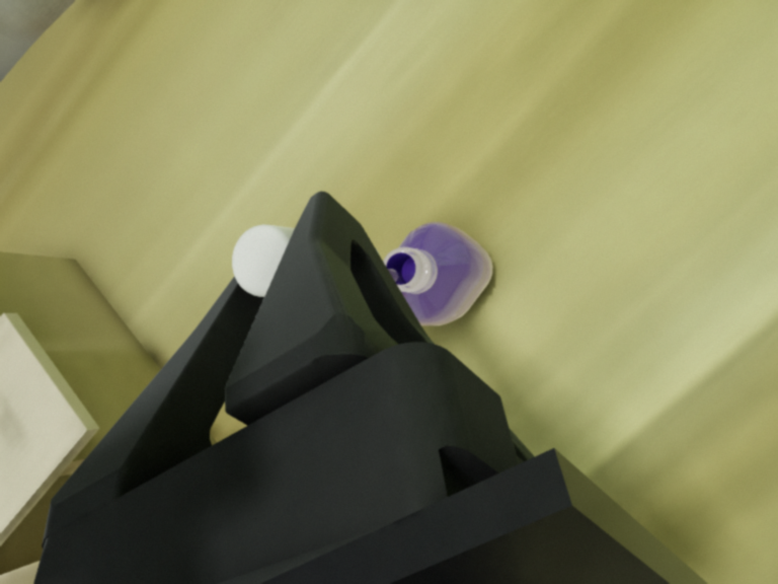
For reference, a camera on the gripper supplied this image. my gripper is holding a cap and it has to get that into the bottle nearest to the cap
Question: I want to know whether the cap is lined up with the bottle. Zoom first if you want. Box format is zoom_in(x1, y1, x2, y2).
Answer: zoom_in(350, 220, 460, 330)
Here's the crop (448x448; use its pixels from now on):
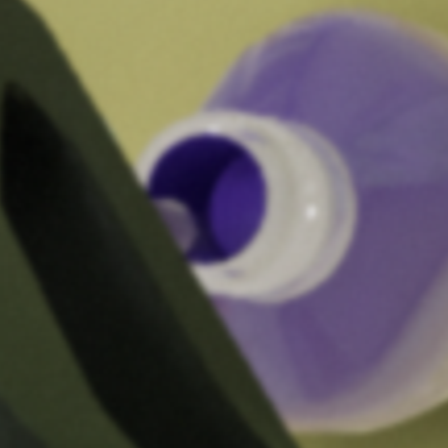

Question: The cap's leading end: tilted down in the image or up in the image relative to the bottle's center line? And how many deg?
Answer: Can't tell exactly from this view: probably between 11 degrees up and 36 degrees down. A closer look or another angle would help.

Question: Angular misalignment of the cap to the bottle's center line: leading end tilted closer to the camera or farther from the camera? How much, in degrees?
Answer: Can't tell exactly from this view: somewhere between 22 degrees closer and 25 degrees farther. A closer look or another angle would help.

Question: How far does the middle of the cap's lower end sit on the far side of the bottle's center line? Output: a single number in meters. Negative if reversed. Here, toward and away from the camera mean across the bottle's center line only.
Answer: -0.0016

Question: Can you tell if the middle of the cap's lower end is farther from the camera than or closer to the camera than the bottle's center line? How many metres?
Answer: Closer, 0.0016 m

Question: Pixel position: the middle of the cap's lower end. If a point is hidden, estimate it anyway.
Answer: (176, 231)

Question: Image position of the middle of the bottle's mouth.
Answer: (204, 198)

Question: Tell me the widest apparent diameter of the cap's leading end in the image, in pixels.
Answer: 59 px

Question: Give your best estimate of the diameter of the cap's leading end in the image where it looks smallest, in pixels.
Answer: 54 px

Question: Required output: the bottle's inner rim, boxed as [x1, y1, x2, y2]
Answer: [145, 135, 264, 262]

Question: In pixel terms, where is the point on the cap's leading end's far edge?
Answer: (149, 226)

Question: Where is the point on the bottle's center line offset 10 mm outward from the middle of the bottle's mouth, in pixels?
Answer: (150, 189)

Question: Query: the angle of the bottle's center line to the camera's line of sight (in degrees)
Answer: 22 degrees

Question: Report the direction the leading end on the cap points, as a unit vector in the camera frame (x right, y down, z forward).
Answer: [0.38, 0.03, 0.92]

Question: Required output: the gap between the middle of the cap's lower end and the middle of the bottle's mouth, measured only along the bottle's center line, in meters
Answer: 0.0082 m

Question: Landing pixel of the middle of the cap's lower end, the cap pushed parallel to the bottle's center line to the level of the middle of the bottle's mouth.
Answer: (219, 237)

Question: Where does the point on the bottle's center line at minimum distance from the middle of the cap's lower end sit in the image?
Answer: (160, 191)

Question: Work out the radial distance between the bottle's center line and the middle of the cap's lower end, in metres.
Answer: 0.0030 m

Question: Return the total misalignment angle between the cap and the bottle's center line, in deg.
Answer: 1 degree
